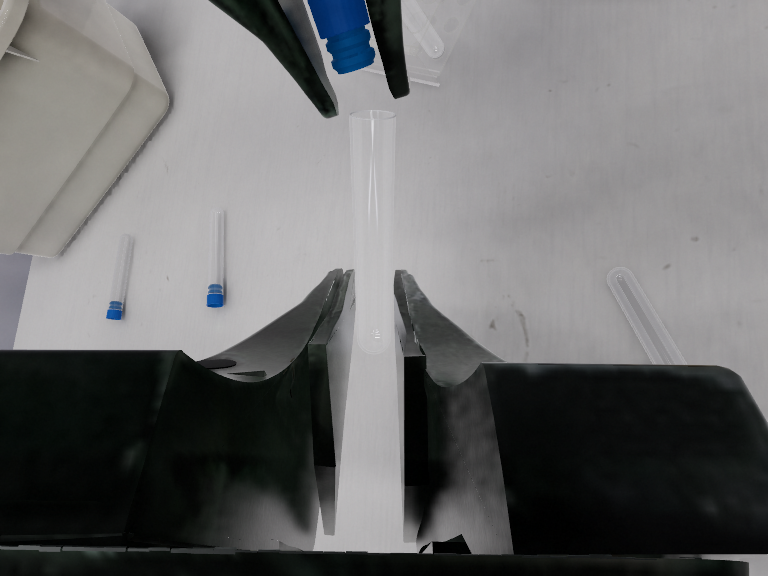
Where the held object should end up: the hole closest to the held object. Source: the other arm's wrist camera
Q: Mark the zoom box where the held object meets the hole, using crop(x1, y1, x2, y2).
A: crop(280, 0, 470, 190)
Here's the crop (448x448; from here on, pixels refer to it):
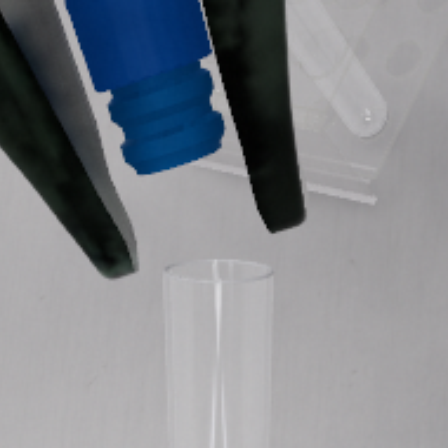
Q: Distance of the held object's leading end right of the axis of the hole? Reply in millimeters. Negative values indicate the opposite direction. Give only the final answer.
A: -4
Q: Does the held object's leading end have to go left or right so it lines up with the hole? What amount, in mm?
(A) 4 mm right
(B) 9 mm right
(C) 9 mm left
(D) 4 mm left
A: A
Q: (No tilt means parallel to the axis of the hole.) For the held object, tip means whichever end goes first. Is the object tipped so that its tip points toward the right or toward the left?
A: Its tip points toward the right.
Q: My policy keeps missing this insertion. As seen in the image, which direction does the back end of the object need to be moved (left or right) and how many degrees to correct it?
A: Right, 16 degrees
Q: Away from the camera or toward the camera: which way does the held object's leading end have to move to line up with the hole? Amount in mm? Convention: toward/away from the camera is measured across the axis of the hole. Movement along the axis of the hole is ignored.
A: Toward, 2 mm
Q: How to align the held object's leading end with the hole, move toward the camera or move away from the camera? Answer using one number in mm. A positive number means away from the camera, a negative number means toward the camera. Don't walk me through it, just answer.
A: -2
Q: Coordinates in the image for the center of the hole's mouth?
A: (218, 269)
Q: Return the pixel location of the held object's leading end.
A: (179, 160)
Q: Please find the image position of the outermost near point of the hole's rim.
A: (219, 279)
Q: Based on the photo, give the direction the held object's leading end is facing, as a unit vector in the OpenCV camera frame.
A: [0.28, 0.81, 0.52]
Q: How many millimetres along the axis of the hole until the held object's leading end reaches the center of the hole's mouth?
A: 11 mm
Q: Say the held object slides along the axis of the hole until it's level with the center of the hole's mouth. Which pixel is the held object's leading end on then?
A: (181, 266)
